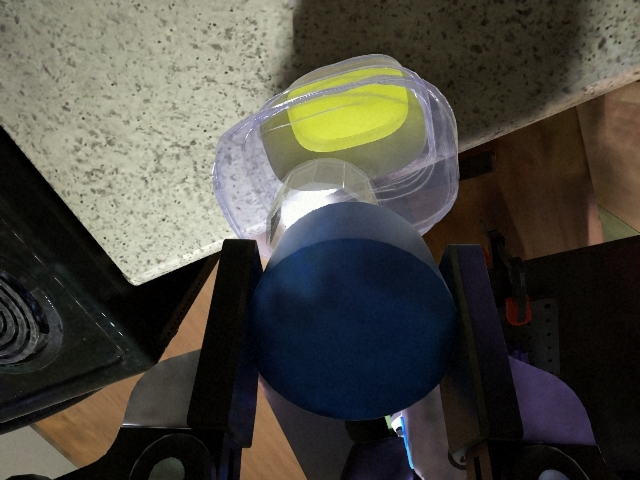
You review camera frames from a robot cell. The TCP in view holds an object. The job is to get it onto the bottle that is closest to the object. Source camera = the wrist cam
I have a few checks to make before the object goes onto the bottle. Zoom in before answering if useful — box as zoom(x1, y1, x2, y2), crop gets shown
zoom(200, 60, 530, 390)
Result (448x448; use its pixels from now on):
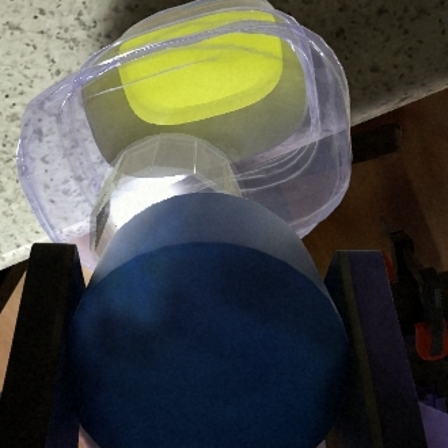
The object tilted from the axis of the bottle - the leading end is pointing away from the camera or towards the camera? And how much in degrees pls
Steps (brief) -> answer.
Leading end at [204, 297]
20 mm back along its center line: [205, 356]
If it were straight, that would be at [204, 368]
The difference has a component of 11.4 px towards the camera
At about 5.08 px/mm, that's 11.4 / 5.08 = 2.2 mm
Its rear end leans asin(2.2 / 20) = 6° that way, so its leading end points away from the camera
So: away, 6 deg
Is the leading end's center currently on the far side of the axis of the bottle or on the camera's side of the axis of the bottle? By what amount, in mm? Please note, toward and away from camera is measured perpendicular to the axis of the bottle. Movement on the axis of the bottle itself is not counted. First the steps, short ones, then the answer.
Leading end at [204, 297], bottle at [166, 240]
Gap along the axis ≈ 22.7 mm
Pushed straight on, it lands at [204, 241]
Its miss has a component of 1.4 px towards the camera
Scale that way ≈ 3.93 px/mm
Offset = 1.4 / 3.93 = 0.4 mm
So: camera's side, 0.4 mm
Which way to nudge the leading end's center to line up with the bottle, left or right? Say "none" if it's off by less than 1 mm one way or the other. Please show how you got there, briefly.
Leading end at [204, 297], bottle at [166, 240]
Gap along the axis ≈ 22.7 mm
Pushed straight on, it lands at [204, 241]
Its miss has a component of 37.5 px right
Scale that way ≈ 4.43 px/mm
Offset = 37.5 / 4.43 = 8.5 mm
So: left
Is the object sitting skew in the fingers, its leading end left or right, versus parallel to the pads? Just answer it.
right
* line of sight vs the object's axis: 27 deg
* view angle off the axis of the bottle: 28 deg
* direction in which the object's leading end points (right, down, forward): [0.06, -0.36, 0.93]
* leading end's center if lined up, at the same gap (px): [159, 295]
